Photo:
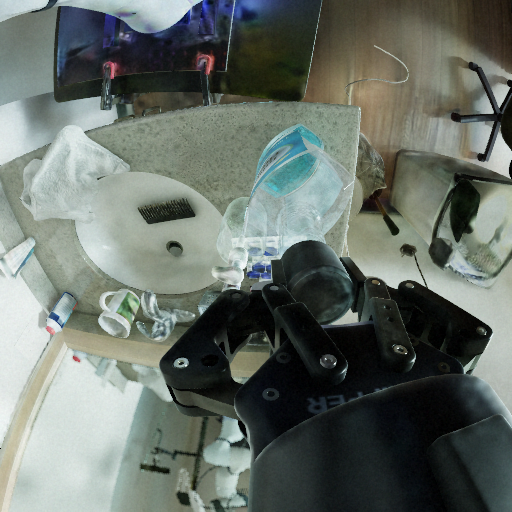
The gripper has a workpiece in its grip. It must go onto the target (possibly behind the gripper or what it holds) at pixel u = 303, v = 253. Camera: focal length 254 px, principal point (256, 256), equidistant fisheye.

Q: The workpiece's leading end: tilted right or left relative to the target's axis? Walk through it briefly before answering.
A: Leading end at (308, 267)
30 mm back along its center line: (317, 288)
If it were straight, that would be at (313, 299)
The difference has a component of 5.0 px right
At about 1.65 px/mm, that's 5.0 / 1.65 = 3.0 mm
Its rear end leans asin(3.0 / 30) = 6° that way, so its leading end points left
Answer: left
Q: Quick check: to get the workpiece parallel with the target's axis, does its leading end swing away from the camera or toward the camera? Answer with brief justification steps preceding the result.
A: If it were straight, the workpiece would be seen about 41° from end-on
It's seen about 27° from end-on
Its rear end leans 41 - 27 = 14° toward the camera, so its leading end points away from the camera
Answer: toward
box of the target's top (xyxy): [280, 233, 326, 270]
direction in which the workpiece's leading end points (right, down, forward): [0.02, -0.37, 0.93]
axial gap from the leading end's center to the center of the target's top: 15.5 mm
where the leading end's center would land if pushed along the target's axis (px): (306, 254)
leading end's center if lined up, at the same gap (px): (305, 266)
